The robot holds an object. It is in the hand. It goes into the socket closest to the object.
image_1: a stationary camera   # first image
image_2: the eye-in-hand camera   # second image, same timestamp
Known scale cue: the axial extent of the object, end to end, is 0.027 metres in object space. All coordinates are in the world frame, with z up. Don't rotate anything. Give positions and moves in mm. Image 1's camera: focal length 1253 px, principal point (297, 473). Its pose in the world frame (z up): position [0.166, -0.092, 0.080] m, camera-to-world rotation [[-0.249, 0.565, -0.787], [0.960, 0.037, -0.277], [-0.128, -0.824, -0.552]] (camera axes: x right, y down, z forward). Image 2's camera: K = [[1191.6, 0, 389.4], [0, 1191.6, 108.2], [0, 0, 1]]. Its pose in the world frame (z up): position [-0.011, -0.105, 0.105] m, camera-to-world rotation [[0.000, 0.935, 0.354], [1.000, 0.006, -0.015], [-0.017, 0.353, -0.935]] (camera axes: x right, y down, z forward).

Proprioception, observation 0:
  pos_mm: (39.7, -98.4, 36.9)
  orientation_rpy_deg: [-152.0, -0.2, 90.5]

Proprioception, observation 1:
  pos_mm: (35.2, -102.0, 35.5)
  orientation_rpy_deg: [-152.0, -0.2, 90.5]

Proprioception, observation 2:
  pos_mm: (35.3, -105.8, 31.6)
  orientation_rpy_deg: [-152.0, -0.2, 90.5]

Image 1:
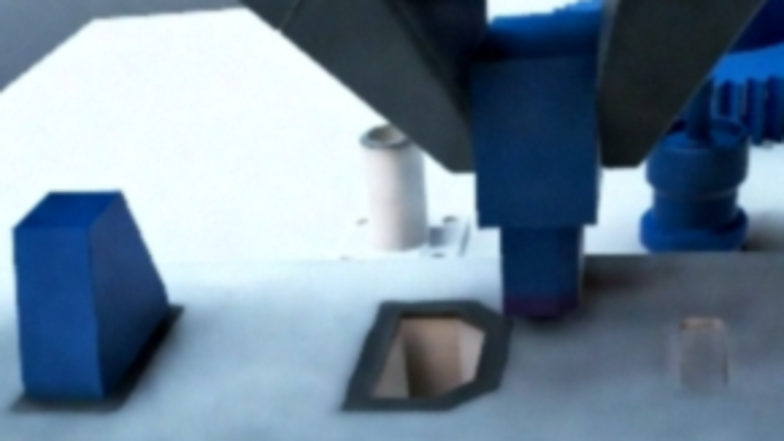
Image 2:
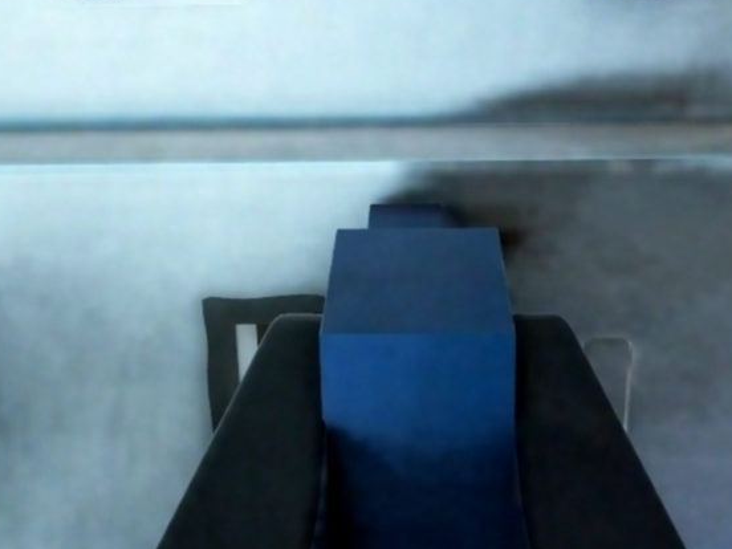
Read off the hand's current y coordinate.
-105.8 mm
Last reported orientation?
[-152.0, -0.2, 90.5]
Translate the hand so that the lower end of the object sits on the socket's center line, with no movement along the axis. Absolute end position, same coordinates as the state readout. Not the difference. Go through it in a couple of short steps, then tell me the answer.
Now at (35.3, -105.8, 31.6)
Move by (12.8, -10.5, 0.0)
x: 35.3 + 12.8 = 48.1
y: -105.8 - 10.5 = -116.3
z: 31.6 + 0.0 = 31.6
=> (48.1, -116.3, 31.6)
